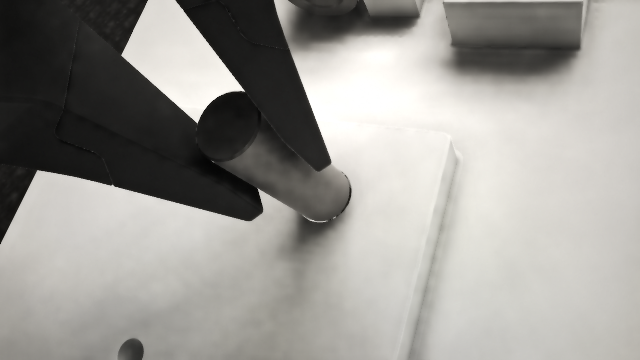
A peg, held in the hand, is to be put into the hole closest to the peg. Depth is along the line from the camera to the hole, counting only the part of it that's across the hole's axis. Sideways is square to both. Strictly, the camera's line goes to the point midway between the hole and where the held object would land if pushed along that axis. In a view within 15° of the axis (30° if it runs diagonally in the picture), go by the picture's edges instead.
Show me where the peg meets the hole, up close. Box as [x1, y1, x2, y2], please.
[220, 70, 420, 270]
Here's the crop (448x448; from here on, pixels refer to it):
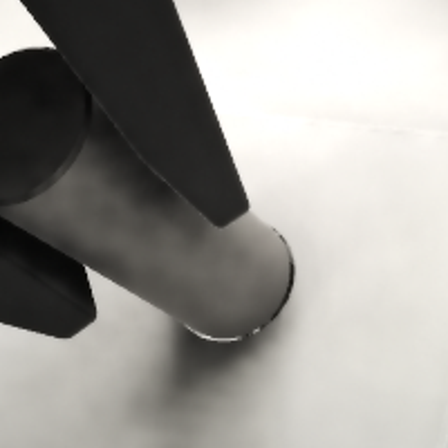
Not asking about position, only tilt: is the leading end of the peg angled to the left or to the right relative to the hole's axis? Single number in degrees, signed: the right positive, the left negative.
6
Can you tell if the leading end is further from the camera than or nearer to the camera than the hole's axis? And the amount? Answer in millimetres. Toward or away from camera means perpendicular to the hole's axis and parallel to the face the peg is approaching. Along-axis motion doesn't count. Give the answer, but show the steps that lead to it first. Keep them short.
Leading end at x=232, y=278, hole at x=231, y=278
Gap along the axis ≈ 2.9 mm
Pushed straight in, it lands at x=240, y=286
Its miss has a component of 12.0 px nearer to the camera
Scale that way ≈ 6.69 px/mm
Offset = 12.0 / 6.69 = 1.8 mm
Final answer: 1.8 mm nearer
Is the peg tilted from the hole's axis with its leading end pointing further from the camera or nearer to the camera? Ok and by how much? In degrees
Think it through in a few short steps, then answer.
If it were straight, the peg would be seen about 31° from end-on
It's seen about 30° from end-on
Its top leans 31 - 30 = 1° nearer to the camera, so its leading end points further from the camera
Final answer: 1° further
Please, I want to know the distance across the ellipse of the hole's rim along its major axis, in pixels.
130
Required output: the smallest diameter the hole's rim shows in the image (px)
111
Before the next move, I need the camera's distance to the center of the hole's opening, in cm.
15.9 cm
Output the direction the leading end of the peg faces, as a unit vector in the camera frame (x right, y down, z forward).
[0.41, 0.31, 0.86]
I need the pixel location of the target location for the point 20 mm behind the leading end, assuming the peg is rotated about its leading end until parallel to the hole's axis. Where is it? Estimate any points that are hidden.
x=170, y=210
